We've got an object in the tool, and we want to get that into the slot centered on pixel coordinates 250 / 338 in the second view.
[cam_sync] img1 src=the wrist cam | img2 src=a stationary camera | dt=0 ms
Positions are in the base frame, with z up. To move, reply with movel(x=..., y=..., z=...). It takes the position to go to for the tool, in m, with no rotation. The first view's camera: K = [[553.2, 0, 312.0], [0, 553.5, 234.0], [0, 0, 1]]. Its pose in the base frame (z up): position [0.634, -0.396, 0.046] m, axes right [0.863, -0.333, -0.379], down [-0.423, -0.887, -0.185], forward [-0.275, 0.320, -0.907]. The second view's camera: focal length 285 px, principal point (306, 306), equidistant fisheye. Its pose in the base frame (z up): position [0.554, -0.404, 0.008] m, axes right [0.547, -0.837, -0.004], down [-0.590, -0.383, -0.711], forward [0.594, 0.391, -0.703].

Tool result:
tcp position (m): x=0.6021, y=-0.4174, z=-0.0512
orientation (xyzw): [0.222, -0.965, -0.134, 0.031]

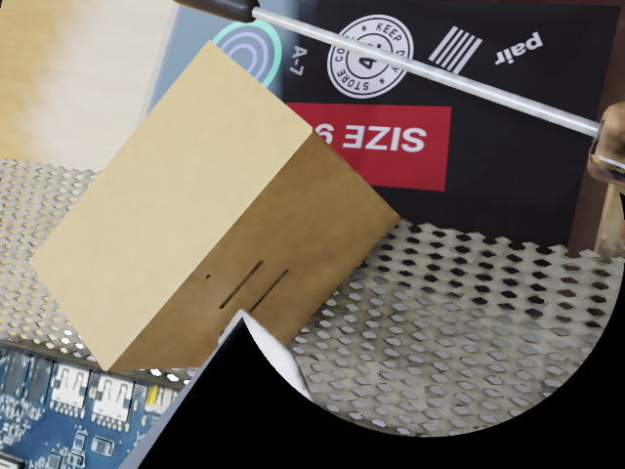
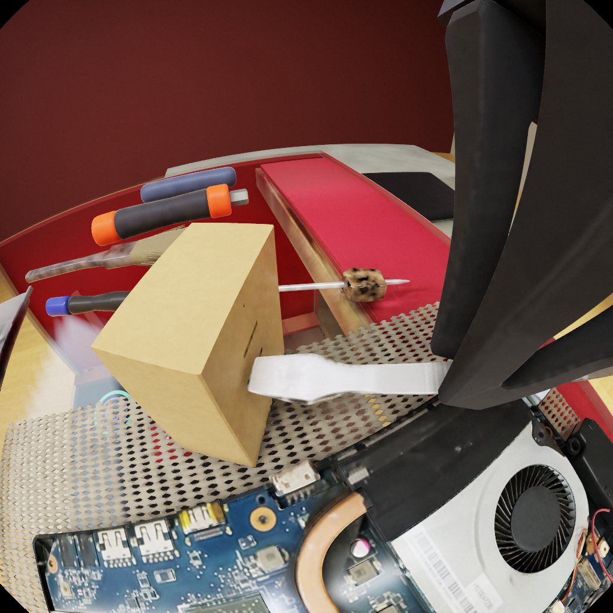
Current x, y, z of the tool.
x=0.6021, y=-0.4174, z=-0.0512

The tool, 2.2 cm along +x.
movel(x=0.6241, y=-0.4174, z=-0.0512)

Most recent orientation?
[0.222, -0.965, -0.134, 0.031]
